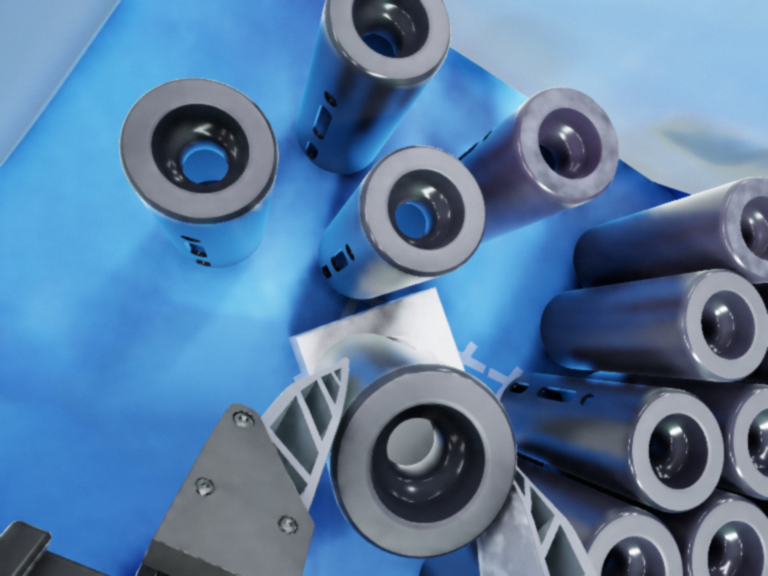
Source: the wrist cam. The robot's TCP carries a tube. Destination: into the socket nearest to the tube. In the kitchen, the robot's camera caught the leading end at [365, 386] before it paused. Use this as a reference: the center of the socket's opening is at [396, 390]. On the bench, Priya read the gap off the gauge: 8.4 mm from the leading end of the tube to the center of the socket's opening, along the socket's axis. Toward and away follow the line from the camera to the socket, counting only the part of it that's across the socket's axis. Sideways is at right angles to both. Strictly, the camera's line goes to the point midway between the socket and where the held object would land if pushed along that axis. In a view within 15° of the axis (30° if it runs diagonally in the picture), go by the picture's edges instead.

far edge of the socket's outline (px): [444, 407]
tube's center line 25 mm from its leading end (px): [373, 397]
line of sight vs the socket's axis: 18.1°
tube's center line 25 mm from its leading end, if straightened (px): [378, 392]
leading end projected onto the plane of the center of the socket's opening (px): [361, 385]

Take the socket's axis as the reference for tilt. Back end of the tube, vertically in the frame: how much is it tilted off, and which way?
6.4°, down

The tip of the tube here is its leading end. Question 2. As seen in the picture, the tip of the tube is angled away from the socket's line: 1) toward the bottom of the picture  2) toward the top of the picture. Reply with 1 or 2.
2

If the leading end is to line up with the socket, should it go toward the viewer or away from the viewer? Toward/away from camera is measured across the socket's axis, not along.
away

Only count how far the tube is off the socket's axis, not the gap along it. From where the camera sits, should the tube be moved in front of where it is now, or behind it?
behind

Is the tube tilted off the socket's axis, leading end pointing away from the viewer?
yes

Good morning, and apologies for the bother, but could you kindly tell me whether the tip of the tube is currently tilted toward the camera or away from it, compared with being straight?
Away
